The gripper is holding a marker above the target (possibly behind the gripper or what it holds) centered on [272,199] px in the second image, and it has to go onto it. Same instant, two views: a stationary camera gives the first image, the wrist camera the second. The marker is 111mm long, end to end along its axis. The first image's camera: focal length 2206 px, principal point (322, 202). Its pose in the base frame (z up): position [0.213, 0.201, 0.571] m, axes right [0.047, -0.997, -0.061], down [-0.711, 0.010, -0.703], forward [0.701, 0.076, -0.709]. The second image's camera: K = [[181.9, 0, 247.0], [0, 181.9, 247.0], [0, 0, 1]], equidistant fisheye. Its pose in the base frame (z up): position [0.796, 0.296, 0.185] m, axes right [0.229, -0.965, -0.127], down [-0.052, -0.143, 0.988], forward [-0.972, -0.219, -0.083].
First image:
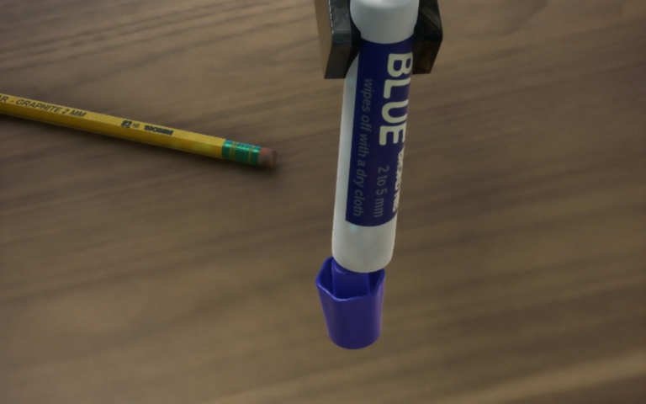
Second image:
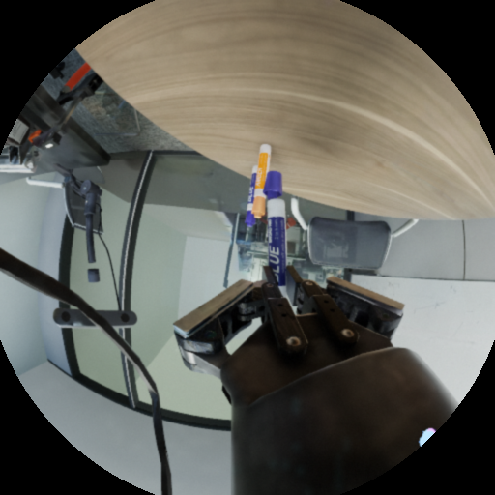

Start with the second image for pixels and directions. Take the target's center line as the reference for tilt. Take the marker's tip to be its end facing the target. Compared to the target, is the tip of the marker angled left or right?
Left.
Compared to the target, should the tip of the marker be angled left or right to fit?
Right.
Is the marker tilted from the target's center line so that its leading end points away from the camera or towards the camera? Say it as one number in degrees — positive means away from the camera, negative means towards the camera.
2
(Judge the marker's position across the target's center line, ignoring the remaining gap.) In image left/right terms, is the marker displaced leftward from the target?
No
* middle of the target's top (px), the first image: (349, 262)
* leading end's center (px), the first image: (362, 252)
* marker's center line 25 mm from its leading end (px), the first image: (368, 184)
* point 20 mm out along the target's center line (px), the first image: (345, 212)
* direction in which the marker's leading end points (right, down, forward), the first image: [-0.05, 0.75, 0.66]
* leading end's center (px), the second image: (275, 201)
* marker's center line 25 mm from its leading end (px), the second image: (276, 226)
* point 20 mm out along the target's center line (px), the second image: (270, 218)
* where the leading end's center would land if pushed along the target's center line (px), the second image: (276, 199)
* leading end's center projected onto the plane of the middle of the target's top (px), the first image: (362, 257)
